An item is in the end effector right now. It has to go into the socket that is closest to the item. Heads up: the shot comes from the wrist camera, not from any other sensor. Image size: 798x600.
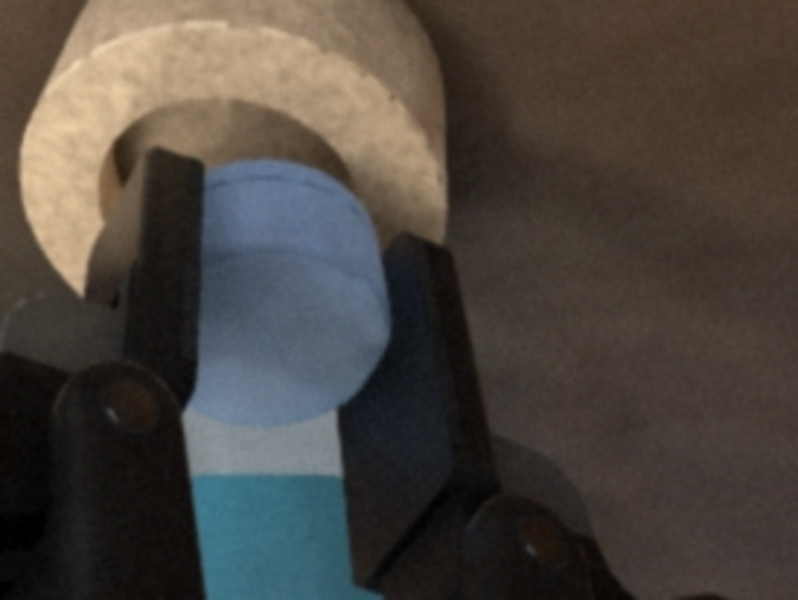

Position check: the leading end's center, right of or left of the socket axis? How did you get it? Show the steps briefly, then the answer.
Leading end at (259, 254), socket at (227, 207)
Gap along the axis ≈ 7.2 mm
Pushed straight in, it lands at (265, 217)
Its miss has a component of 39.9 px right
Scale that way ≈ 7.33 px/mm
Offset = 39.9 / 7.33 = 5.4 mm
Final answer: right

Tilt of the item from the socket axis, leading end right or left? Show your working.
Leading end at (259, 254)
10 mm back along its center line: (263, 307)
If it were straight, that would be at (249, 309)
The difference has a component of 13.1 px right
At about 8.08 px/mm, that's 13.1 / 8.08 = 1.6 mm
Its tail end leans asin(1.6 / 10) = 9° that way, so its leading end points left
Final answer: left

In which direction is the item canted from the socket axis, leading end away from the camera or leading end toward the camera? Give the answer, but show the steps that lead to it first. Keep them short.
Leading end at (259, 254)
10 mm back along its center line: (263, 307)
If it were straight, that would be at (249, 309)
The difference has a component of 4.0 px toward the camera
At about 5.91 px/mm, that's 4.0 / 5.91 = 0.7 mm
Its tail end leans asin(0.7 / 10) = 4° that way, so its leading end points away from the camera
Final answer: away

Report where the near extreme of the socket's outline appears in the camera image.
(247, 100)

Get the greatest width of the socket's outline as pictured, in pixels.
266 px

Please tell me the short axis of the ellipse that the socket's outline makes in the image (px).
204 px

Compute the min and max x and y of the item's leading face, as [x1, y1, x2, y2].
[141, 157, 376, 343]

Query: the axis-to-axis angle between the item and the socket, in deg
10°
